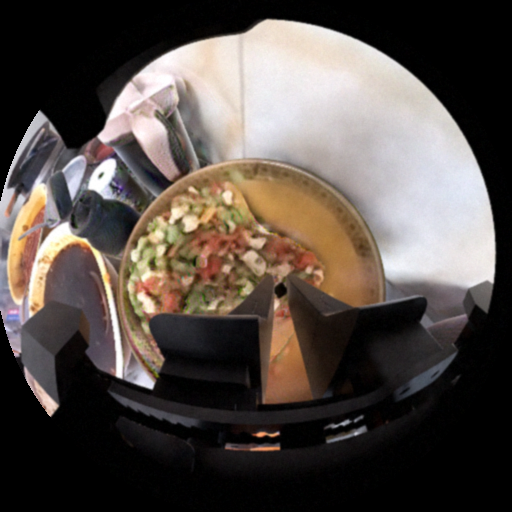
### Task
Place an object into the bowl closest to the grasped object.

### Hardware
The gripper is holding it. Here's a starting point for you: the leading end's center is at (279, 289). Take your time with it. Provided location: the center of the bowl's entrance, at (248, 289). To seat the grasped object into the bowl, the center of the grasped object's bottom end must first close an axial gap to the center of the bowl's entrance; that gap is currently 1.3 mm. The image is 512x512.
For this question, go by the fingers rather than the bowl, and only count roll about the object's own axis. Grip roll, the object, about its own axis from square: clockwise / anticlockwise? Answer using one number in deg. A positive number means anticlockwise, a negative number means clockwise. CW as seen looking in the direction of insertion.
34

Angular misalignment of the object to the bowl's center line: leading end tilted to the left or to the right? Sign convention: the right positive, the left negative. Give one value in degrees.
0
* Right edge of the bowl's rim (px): (379, 284)
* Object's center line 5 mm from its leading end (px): (280, 290)
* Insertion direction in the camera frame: [-0.02, 0.19, 0.98]
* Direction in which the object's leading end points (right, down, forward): [-0.02, 0.05, 1.00]
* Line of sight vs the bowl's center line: 2 deg
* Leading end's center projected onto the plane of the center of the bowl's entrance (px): (278, 289)
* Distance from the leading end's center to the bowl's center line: 0.020 m
